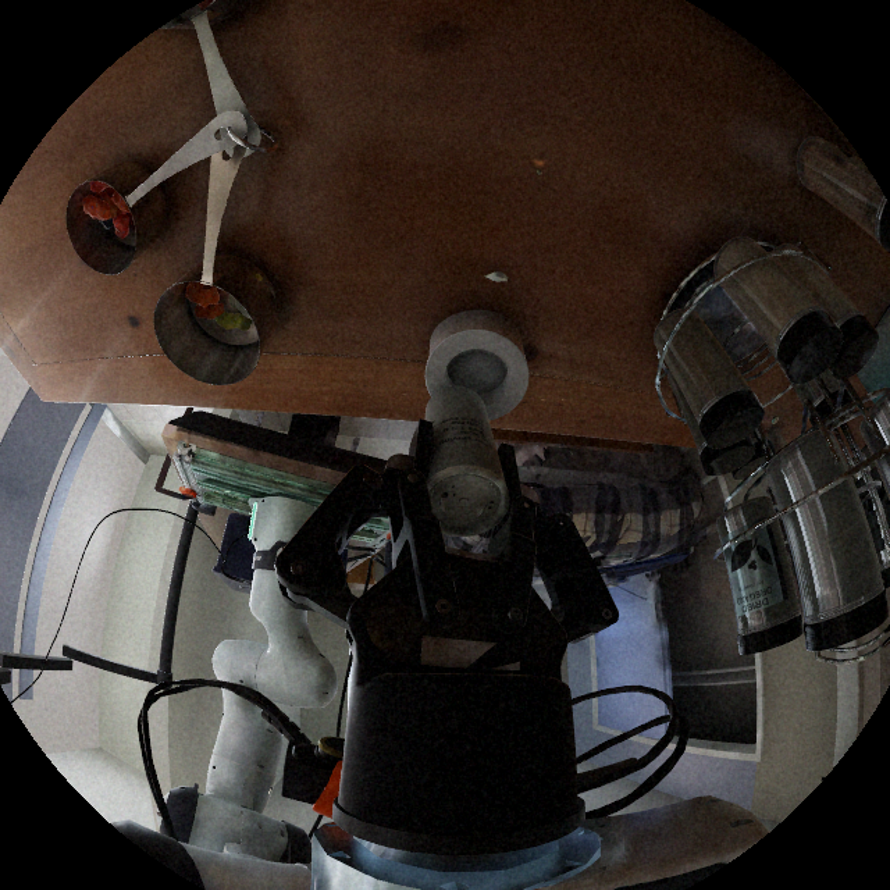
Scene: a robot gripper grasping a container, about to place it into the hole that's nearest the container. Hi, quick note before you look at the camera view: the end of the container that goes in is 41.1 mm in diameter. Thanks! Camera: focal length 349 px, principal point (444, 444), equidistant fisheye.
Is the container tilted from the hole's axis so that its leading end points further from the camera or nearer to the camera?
further

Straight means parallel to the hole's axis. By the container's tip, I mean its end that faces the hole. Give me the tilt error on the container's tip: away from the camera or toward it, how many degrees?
Away from the camera, 7.2°

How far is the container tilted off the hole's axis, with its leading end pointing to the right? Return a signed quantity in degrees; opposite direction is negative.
-6.0

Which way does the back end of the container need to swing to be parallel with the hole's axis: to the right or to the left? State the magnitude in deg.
6.0° left

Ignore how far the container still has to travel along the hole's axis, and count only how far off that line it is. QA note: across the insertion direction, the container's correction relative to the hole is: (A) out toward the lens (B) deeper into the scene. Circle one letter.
A

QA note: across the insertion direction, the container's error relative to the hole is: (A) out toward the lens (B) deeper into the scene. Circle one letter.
B

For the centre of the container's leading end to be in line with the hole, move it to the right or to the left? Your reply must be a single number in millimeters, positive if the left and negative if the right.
-12.6

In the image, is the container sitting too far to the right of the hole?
No

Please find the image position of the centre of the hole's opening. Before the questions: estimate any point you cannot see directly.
(476, 379)

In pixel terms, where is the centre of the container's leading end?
(455, 412)

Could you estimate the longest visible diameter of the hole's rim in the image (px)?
65

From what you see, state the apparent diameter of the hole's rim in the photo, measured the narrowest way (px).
57

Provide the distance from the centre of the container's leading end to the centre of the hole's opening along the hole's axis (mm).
4.6

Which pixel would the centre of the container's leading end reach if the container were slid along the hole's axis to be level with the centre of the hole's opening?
(455, 409)

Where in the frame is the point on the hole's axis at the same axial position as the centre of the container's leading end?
(476, 382)

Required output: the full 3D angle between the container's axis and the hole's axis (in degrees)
9.3
